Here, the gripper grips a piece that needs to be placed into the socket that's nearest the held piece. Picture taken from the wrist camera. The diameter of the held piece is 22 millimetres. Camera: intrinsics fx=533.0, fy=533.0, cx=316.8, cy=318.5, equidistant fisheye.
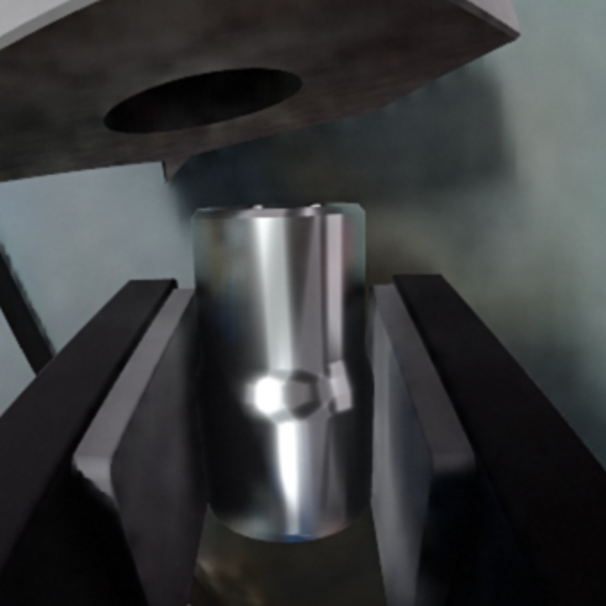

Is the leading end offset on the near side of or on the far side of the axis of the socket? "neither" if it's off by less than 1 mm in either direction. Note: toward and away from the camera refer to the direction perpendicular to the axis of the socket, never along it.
Near side
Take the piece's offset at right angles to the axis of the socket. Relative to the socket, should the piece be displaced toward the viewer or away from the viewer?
Away from the viewer
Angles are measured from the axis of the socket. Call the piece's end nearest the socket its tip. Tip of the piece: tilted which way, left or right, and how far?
9.4° to the right
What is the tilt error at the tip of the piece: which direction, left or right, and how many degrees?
Right, 9.4°
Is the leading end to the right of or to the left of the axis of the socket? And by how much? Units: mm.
6 mm right
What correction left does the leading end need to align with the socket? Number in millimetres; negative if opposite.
6
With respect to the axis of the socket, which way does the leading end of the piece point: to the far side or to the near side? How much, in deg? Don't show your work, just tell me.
4.6° to the near side
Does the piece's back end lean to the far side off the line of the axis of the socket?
Yes
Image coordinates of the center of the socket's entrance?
(203, 104)
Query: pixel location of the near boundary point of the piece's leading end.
(282, 208)
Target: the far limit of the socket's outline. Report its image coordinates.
(211, 124)
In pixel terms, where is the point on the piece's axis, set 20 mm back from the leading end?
(283, 372)
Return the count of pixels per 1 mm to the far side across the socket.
2.1
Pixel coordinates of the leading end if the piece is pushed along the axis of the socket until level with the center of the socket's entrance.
(254, 89)
